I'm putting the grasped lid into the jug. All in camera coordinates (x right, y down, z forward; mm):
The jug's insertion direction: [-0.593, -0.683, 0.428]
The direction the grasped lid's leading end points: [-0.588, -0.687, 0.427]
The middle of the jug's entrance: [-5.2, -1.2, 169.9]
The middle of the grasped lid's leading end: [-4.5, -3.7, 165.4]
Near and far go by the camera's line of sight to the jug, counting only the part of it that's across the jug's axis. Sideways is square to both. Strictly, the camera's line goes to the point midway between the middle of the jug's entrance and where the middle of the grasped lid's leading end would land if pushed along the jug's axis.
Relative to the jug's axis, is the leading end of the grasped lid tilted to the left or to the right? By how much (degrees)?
0 degrees
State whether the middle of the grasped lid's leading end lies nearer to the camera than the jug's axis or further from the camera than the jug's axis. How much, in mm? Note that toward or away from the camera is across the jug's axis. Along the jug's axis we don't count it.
Nearer, 4.7 mm
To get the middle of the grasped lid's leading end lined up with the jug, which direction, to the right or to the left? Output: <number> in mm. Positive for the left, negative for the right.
2.1
